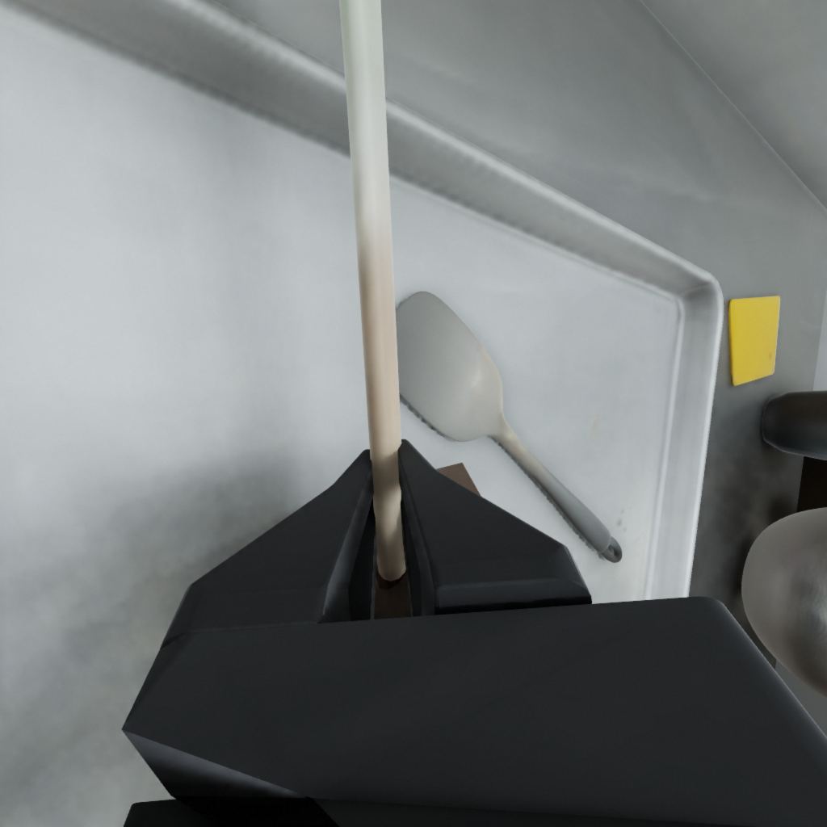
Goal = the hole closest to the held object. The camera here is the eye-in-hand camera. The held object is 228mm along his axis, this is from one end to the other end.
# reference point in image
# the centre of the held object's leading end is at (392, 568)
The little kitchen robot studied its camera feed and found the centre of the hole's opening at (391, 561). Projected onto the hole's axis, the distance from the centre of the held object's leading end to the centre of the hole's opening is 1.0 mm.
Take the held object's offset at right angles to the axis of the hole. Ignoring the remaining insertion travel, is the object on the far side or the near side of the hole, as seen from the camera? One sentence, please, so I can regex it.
It is on the near side.
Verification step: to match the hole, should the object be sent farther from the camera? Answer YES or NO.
YES
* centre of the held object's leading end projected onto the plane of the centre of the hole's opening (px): (393, 570)
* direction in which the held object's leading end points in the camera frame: [0.04, 0.97, 0.25]
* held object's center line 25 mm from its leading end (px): (388, 492)
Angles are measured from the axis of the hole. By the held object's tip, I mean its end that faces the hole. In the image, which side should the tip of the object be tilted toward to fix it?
Right
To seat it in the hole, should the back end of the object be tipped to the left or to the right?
left
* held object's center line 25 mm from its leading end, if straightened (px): (372, 494)
